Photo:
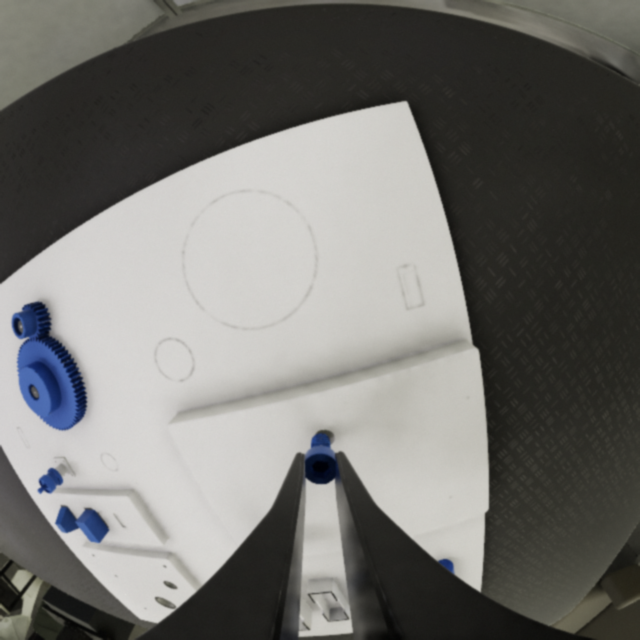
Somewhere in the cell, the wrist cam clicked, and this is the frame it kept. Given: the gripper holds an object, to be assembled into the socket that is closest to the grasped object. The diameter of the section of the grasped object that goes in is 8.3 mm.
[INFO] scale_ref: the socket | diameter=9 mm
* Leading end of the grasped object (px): (320, 441)
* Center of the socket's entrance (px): (324, 438)
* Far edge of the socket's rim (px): (324, 446)
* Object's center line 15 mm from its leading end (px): (320, 455)
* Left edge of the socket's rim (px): (314, 437)
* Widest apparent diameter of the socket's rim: 20 px
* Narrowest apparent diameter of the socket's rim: 16 px
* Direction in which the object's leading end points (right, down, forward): [0.01, 0.00, 1.00]
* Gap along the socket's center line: 3.9 mm
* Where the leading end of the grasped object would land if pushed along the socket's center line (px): (321, 436)
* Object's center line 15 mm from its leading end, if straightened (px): (319, 461)
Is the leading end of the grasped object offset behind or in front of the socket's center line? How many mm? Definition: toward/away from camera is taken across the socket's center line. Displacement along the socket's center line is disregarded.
0.7 mm in front
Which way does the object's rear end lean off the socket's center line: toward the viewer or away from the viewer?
Toward
